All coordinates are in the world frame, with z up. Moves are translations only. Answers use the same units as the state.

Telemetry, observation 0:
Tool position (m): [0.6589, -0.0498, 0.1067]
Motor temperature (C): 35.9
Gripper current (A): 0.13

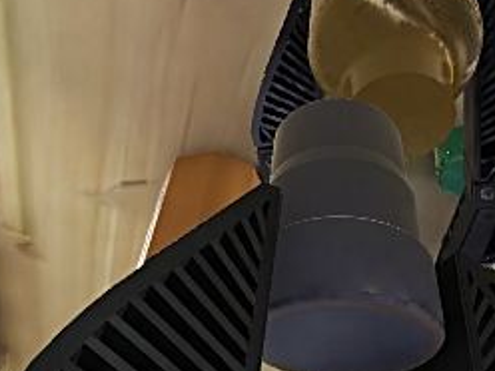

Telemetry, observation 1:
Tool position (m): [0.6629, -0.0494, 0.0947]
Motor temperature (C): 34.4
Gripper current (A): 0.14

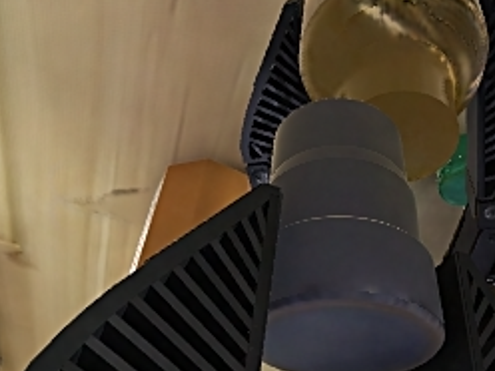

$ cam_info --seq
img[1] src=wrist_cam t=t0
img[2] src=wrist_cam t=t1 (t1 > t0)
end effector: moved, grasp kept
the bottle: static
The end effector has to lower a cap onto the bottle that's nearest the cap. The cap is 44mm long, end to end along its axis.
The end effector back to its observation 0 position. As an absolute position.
[0.6589, -0.0498, 0.1067]
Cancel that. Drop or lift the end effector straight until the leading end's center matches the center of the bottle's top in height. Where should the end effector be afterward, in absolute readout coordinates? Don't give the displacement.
[0.6629, -0.0494, 0.0920]
